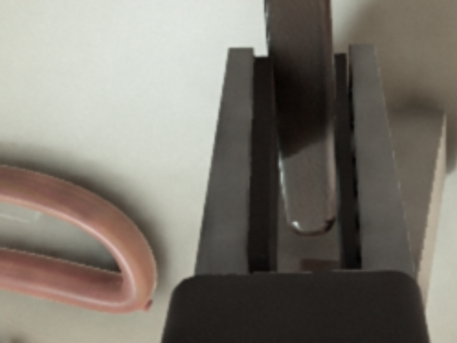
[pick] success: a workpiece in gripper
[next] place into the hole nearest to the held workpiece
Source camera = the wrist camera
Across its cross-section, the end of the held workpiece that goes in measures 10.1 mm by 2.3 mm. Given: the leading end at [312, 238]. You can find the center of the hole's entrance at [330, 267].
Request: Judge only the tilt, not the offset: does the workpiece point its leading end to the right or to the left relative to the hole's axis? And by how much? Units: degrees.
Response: 0°
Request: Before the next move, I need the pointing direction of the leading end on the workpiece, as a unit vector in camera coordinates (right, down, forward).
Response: [0.05, 0.85, 0.52]
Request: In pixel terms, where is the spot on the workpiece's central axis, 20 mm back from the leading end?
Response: [305, 147]
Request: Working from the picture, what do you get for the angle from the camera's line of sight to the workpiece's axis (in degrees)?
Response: 55
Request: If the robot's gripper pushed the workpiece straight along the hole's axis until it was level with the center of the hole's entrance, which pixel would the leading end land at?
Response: [313, 249]
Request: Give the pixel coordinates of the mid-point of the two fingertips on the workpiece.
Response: [303, 100]
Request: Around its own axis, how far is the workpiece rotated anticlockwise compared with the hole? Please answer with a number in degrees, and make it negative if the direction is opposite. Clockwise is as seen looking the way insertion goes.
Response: +12
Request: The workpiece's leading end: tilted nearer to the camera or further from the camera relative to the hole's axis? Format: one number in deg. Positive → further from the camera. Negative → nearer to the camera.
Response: -1
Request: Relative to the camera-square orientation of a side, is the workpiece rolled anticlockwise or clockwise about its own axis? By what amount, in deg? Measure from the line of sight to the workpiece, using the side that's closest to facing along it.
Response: 2° clockwise
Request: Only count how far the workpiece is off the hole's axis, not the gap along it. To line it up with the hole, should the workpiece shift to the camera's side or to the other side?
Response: the camera's side
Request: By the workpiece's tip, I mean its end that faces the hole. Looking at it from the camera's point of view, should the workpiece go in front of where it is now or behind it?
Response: front
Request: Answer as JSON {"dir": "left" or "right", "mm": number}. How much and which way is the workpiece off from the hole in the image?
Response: {"dir": "left", "mm": 2.9}
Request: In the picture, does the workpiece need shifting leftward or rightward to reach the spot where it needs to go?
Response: It needs shifting rightward.
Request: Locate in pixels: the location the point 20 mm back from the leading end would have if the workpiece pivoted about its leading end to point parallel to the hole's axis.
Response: [304, 148]
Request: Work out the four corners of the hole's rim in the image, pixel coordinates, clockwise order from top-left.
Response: [299, 258], [364, 262], [361, 277], [294, 273]
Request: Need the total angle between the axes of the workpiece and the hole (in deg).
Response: 1
